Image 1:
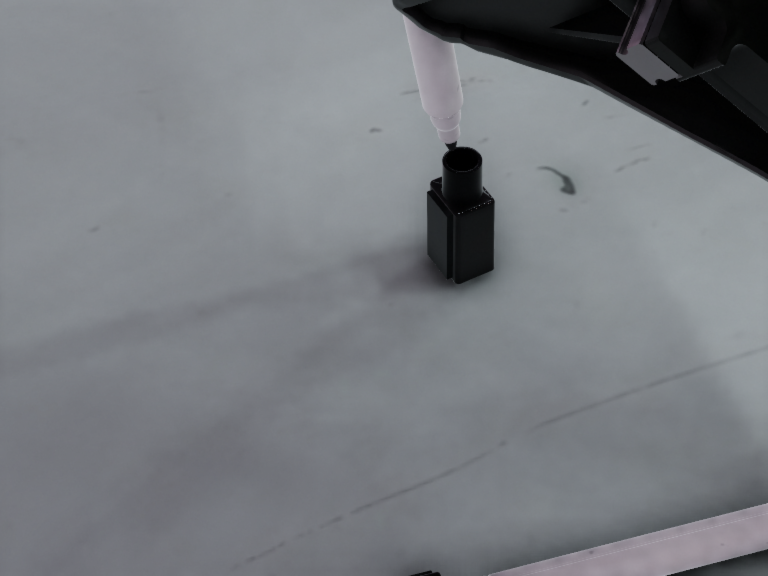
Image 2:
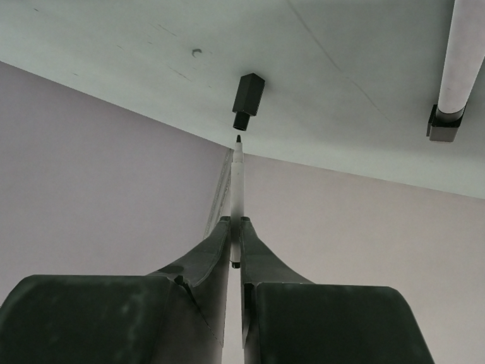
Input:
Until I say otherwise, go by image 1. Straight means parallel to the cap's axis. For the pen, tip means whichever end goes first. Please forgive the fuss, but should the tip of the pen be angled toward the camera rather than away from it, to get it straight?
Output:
Yes
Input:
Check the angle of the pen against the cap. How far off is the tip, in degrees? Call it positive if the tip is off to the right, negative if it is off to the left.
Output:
+6°
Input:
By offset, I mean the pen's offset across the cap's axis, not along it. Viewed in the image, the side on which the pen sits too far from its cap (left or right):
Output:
Left
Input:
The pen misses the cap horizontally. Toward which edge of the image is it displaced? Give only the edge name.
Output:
left
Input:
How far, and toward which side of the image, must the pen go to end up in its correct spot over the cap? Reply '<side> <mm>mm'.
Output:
right 2.3mm
